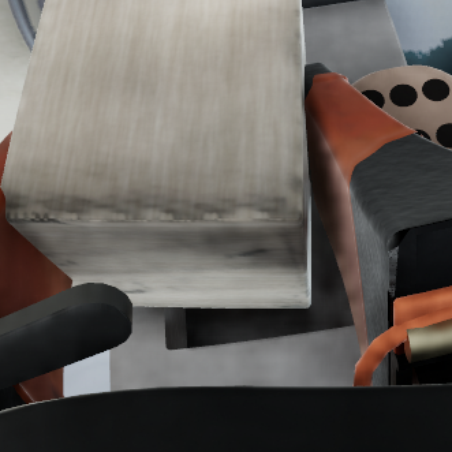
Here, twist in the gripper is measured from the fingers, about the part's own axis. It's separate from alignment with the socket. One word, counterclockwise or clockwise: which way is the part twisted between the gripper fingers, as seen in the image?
clockwise

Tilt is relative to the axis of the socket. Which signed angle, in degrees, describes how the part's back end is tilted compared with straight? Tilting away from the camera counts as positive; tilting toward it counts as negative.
-4°

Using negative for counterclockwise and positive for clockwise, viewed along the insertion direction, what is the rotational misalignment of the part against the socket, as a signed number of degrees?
+8°

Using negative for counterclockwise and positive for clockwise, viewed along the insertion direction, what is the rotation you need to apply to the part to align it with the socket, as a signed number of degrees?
-8°

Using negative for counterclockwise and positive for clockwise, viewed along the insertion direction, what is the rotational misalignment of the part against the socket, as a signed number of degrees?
+8°

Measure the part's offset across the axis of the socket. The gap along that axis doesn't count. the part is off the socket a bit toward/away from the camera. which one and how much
away, 8 mm

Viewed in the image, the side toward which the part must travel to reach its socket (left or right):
Right
